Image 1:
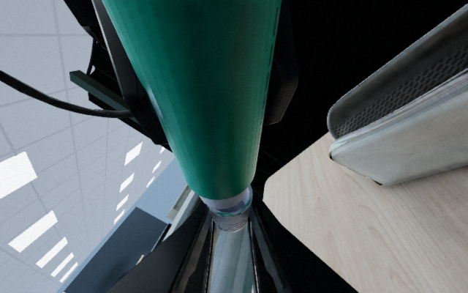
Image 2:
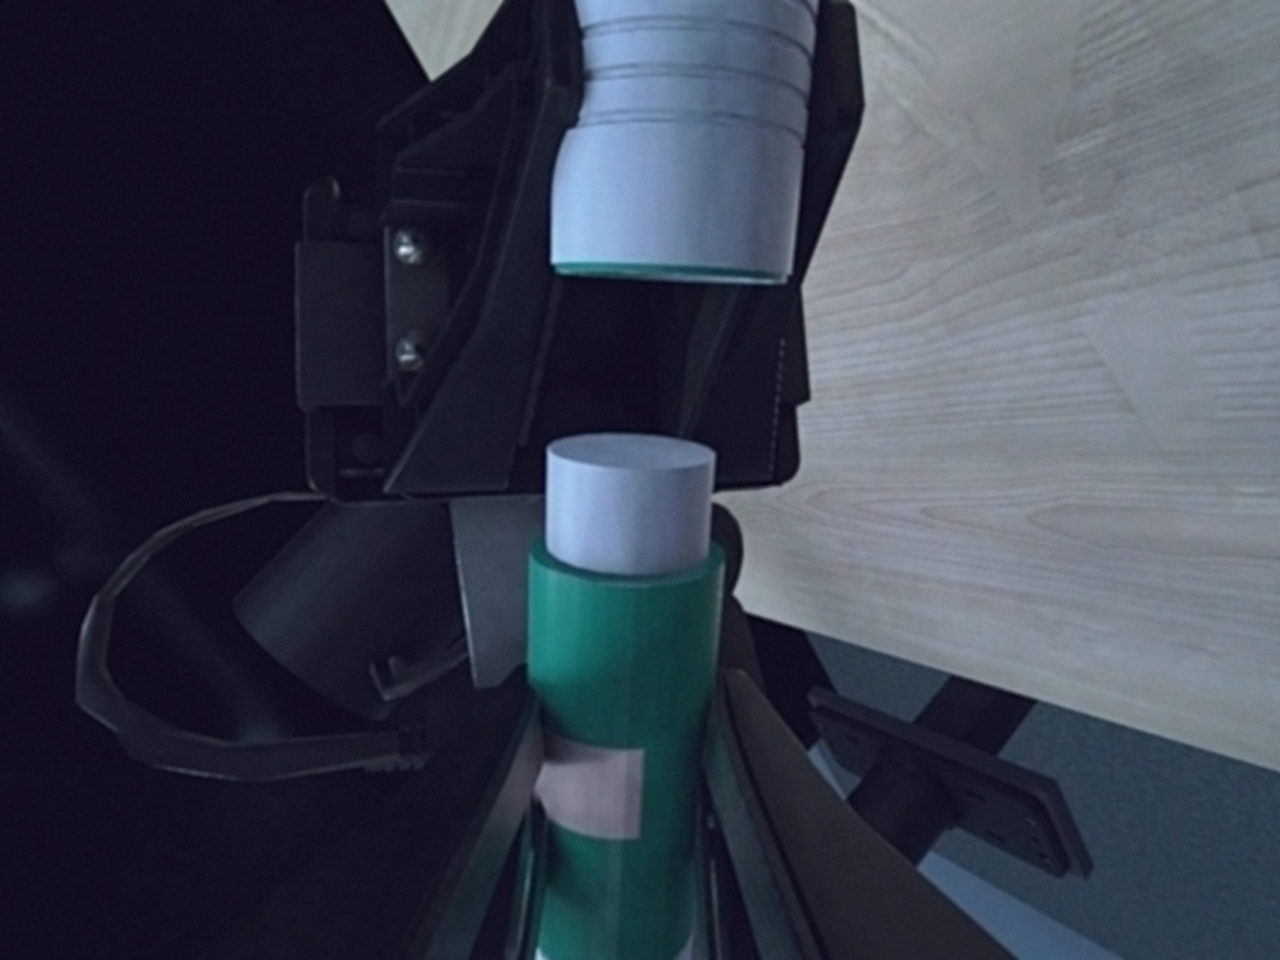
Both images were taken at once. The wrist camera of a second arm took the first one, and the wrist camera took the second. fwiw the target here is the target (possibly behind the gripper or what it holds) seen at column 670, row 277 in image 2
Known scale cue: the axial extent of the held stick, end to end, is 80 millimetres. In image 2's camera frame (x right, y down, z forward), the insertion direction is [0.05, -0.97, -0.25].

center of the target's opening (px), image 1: (228, 192)
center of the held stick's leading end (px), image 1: (222, 184)
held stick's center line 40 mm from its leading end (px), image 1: (210, 90)
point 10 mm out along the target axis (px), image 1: (228, 182)
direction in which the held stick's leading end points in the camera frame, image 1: [0.01, 0.67, 0.74]
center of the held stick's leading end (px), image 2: (632, 449)
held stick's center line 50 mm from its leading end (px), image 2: (615, 808)
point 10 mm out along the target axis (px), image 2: (665, 372)
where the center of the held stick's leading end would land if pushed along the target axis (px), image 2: (639, 277)
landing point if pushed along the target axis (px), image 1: (225, 204)

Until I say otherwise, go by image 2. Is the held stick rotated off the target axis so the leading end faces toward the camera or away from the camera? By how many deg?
0 degrees

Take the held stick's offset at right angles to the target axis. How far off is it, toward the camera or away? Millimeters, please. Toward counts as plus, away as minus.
-5.7 mm

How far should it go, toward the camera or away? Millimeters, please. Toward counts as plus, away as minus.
+5.7 mm

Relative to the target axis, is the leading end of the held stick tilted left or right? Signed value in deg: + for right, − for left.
0

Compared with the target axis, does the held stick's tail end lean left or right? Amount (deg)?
0 degrees
